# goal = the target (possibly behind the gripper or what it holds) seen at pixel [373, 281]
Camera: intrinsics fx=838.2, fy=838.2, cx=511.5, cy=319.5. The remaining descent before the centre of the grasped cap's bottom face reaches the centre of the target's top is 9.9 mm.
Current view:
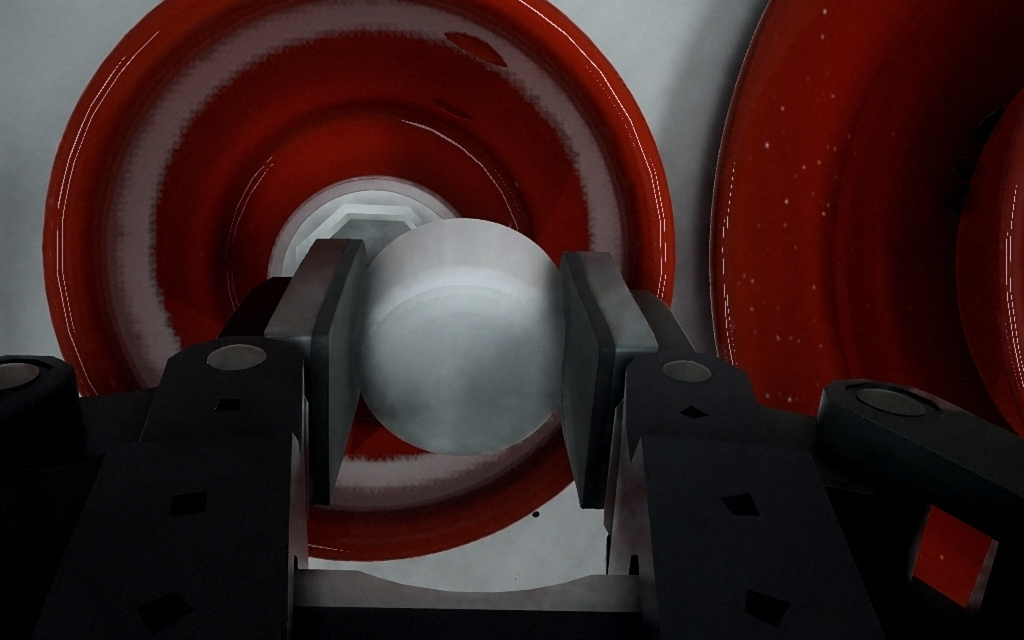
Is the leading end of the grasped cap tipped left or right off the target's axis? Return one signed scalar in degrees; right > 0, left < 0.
+5
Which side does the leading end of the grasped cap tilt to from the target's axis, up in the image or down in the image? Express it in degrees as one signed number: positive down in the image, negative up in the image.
-26
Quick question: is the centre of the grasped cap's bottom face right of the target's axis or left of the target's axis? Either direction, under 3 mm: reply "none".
right
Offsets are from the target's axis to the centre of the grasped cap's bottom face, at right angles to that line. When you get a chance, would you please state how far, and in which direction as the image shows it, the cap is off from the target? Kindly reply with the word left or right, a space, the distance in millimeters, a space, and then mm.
right 13 mm
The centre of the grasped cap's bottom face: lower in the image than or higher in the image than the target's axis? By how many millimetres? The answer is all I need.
lower, 6 mm
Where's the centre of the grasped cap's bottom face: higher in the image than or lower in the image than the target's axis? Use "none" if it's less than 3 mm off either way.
lower
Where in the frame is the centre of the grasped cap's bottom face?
[463, 318]
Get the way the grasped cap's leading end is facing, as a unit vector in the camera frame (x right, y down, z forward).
[-0.05, -0.47, 0.88]
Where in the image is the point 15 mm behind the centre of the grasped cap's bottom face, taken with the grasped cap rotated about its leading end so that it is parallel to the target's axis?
[474, 323]
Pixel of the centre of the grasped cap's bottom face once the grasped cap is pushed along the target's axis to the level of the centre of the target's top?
[457, 316]
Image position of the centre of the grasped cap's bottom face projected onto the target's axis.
[372, 281]
